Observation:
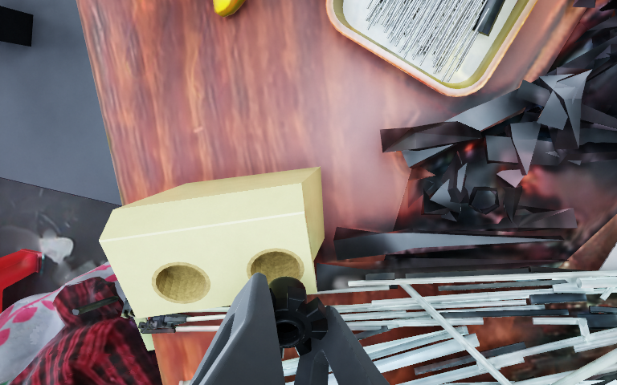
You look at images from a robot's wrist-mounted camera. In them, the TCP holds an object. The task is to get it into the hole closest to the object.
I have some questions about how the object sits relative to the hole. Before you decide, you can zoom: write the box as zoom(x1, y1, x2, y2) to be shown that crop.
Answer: zoom(220, 200, 390, 370)
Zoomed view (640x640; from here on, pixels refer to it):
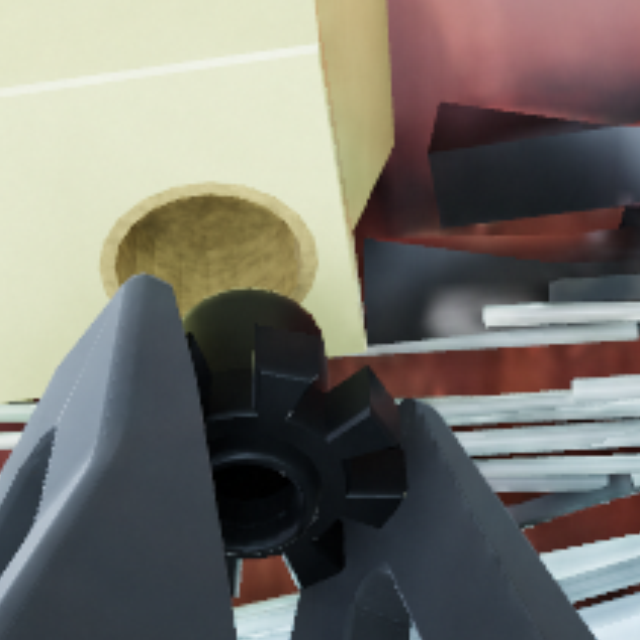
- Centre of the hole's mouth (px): [209, 265]
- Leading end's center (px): [247, 341]
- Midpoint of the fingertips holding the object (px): [251, 384]
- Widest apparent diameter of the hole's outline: 188 px
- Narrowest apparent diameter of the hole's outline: 137 px
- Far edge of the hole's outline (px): [212, 332]
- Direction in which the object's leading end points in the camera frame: [-0.04, -0.49, 0.87]
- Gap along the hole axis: 12.5 mm
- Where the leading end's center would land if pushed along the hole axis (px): [243, 246]
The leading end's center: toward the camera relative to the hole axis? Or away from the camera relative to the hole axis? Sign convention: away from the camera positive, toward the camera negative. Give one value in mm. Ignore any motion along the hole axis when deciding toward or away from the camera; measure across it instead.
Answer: -2.3
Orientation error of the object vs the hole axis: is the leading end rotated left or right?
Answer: Right
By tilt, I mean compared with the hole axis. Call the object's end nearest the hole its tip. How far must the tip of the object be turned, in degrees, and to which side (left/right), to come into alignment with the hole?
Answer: 2 degrees, left
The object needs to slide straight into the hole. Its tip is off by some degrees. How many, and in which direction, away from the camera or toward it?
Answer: 4 degrees, away from the camera.
